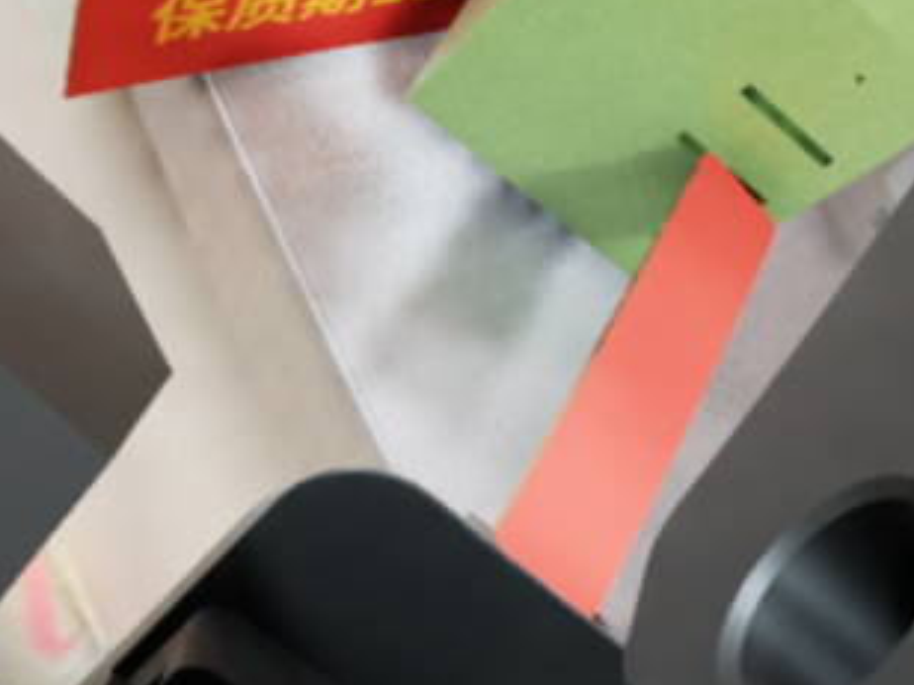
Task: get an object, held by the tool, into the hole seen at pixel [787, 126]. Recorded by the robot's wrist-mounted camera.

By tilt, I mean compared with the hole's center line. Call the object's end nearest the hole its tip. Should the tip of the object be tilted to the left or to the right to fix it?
The tip should be tilted to the left.
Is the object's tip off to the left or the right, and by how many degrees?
The right, 6°
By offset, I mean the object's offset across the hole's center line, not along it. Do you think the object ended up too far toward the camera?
No
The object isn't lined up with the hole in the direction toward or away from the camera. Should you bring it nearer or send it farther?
Nearer
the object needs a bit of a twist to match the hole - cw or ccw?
ccw
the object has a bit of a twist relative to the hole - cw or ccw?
cw
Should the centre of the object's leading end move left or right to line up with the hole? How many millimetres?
right, 5 mm
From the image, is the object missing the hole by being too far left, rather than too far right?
Yes
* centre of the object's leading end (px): (740, 189)
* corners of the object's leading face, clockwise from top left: (702, 151), (709, 148), (777, 225), (770, 228)
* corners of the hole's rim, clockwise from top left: (738, 92), (749, 83), (834, 160), (823, 167)
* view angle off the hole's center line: 41 degrees
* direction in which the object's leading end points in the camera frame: [0.45, -0.63, 0.63]
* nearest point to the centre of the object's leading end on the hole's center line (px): (783, 142)
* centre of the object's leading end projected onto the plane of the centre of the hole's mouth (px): (745, 173)
